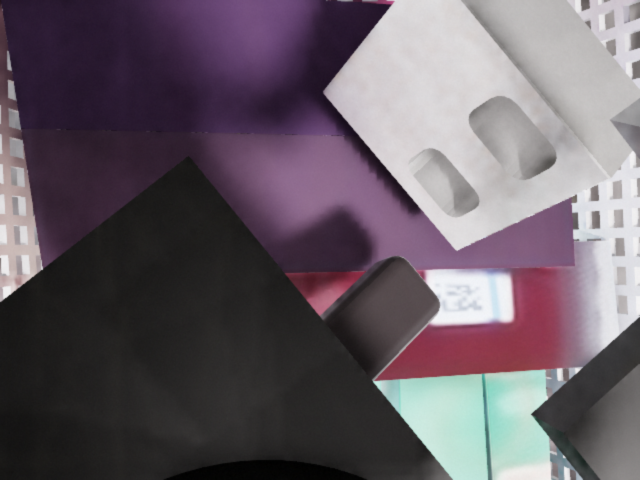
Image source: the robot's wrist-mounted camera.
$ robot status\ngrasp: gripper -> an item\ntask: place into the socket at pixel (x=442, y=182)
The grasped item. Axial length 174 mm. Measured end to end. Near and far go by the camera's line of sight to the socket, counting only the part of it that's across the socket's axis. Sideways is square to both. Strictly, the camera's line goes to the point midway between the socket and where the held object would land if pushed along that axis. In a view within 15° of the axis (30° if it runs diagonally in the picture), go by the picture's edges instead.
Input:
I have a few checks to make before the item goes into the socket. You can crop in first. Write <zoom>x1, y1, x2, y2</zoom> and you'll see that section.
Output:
<zoom>250, 90, 580, 420</zoom>
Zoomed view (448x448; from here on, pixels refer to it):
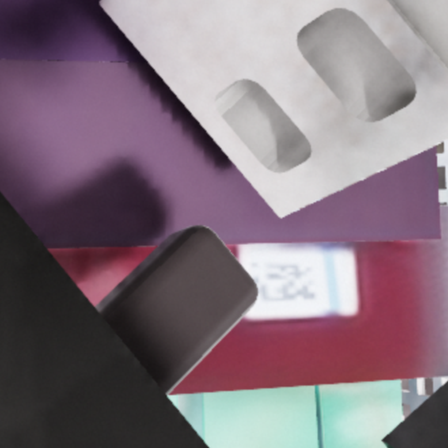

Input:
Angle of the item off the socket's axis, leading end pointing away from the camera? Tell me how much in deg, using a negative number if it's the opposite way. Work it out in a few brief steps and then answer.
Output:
If it were straight, the item would be seen about 57° from end-on
It's seen about 59° from end-on
Its tail end leans 59 - 57 = 2° away from the camera, so its leading end points toward the camera
Answer: -2

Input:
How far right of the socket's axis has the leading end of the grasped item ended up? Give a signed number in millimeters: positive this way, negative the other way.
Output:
14.8

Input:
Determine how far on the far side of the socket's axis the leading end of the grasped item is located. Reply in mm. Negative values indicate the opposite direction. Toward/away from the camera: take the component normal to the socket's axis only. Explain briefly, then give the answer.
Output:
Leading end at (222, 258), socket at (261, 126)
Gap along the axis ≈ 23.0 mm
Pushed straight in, it lands at (276, 201)
Its miss has a component of 44.9 px away from the camera
Scale that way ≈ 2.71 px/mm
Offset = 44.9 / 2.71 = 16.6 mm
Answer: 16.6
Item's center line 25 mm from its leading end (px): (152, 327)
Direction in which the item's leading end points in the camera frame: [0.68, -0.57, 0.46]
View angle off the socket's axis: 49°
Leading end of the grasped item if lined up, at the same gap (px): (203, 182)
